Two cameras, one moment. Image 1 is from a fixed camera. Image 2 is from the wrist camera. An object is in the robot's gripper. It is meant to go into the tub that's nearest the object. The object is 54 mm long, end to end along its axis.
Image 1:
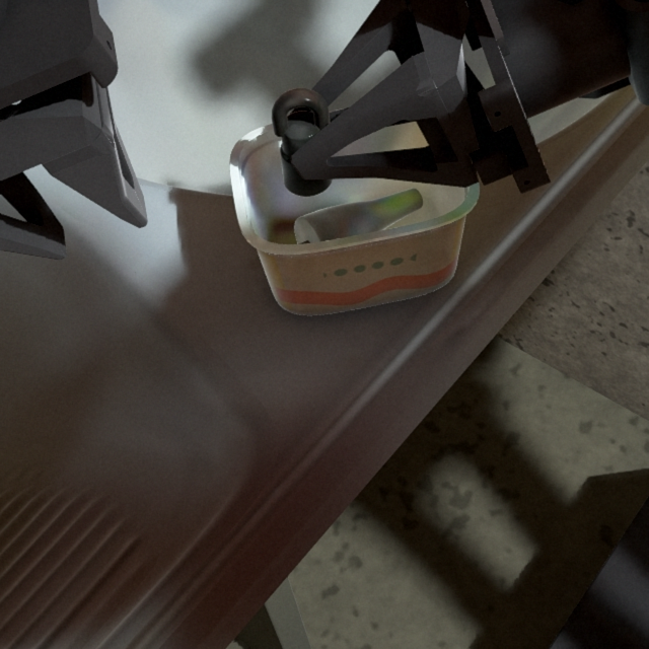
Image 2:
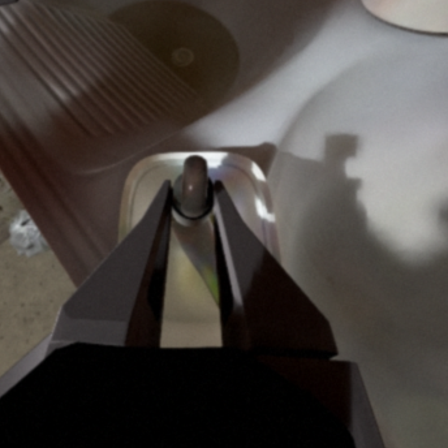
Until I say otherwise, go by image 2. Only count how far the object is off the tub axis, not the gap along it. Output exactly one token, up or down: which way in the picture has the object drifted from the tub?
up
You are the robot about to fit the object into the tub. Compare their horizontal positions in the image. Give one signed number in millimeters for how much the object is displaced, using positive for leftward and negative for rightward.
+3 mm
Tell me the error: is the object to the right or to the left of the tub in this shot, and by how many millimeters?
To the left, 3 millimeters
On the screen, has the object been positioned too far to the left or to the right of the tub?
It has been positioned too far to the left.
